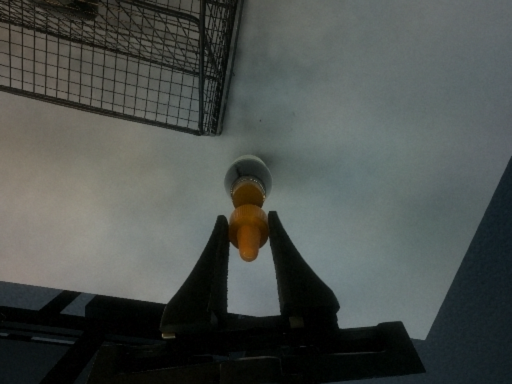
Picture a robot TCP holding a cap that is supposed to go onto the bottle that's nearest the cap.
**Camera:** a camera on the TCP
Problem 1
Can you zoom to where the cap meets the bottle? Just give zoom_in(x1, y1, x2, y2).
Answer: zoom_in(210, 150, 340, 280)
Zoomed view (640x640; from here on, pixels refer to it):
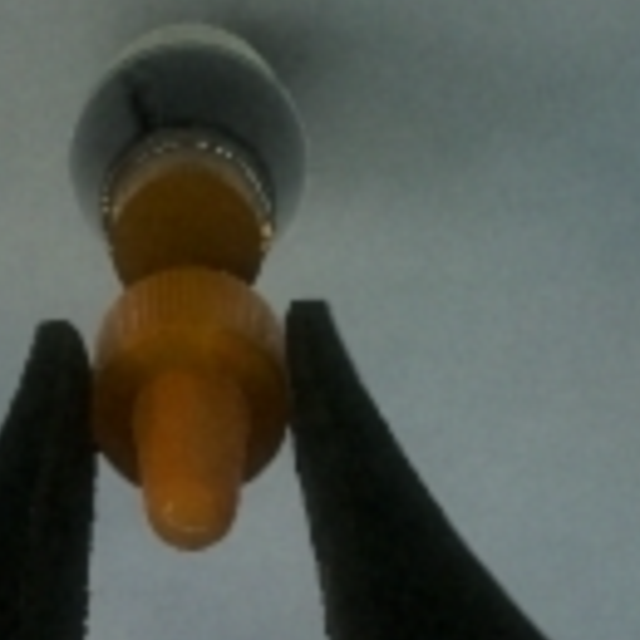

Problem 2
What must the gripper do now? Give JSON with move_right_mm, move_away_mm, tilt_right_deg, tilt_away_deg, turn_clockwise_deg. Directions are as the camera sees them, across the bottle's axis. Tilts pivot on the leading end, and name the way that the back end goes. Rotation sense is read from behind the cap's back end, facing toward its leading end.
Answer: {"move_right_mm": -0.6, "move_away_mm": -16.9, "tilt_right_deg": 0, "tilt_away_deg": -5, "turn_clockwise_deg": 0}
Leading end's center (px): (190, 354)
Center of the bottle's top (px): (187, 248)
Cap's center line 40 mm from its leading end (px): (191, 499)
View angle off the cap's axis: 27°
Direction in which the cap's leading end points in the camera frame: [-0.04, -0.32, 0.95]

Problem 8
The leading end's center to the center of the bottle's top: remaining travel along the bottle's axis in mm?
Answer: Can't tell exactly from this far: probably 0 to 12 mm. A closer look would help.
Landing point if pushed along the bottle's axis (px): (190, 344)
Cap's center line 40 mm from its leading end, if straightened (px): (189, 474)
